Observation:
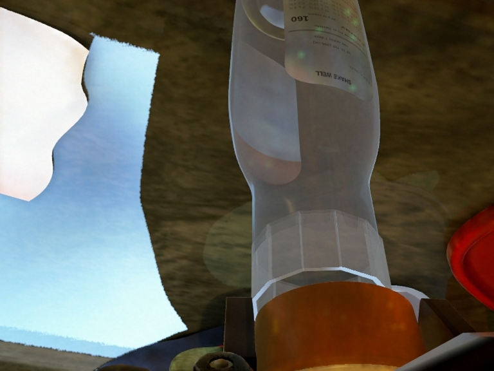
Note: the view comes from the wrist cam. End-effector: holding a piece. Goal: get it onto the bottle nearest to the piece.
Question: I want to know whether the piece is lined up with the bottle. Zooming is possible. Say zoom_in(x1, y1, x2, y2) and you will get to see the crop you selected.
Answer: zoom_in(204, 81, 494, 371)
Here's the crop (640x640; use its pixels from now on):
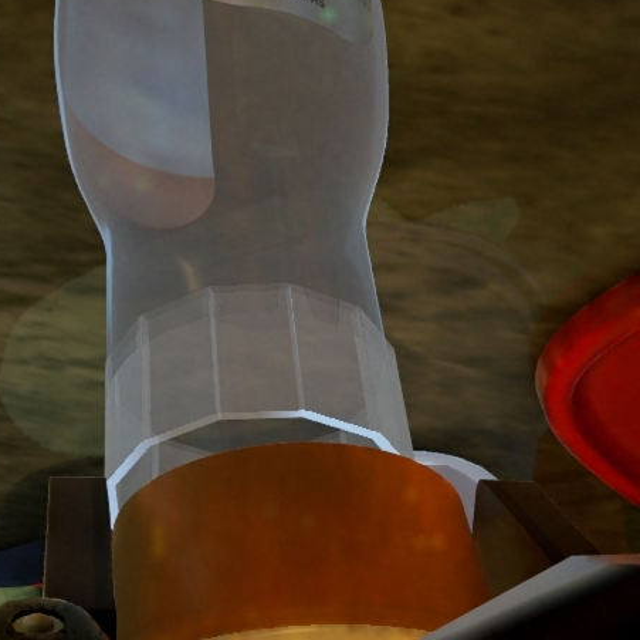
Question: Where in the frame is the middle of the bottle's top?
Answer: [260, 500]
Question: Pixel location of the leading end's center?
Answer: [286, 530]
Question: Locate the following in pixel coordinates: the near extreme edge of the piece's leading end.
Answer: [279, 441]
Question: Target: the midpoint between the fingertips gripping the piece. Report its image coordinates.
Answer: [283, 540]
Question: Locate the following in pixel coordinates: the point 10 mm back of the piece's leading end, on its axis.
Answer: [294, 604]
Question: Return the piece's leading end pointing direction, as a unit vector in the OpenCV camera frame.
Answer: [-0.01, -0.77, 0.64]
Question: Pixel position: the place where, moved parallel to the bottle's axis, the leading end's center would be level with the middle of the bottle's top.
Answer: [284, 506]
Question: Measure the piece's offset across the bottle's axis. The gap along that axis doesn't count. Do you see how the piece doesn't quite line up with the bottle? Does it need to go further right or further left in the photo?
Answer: It needs to go further left.
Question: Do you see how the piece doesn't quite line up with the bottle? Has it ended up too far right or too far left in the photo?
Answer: It's ended up too far right.
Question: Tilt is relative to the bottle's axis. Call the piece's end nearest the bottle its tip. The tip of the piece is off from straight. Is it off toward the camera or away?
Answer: toward
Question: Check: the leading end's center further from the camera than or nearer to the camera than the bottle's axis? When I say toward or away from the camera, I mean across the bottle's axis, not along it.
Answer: further
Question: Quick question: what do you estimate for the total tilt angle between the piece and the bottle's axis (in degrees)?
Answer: 4.4
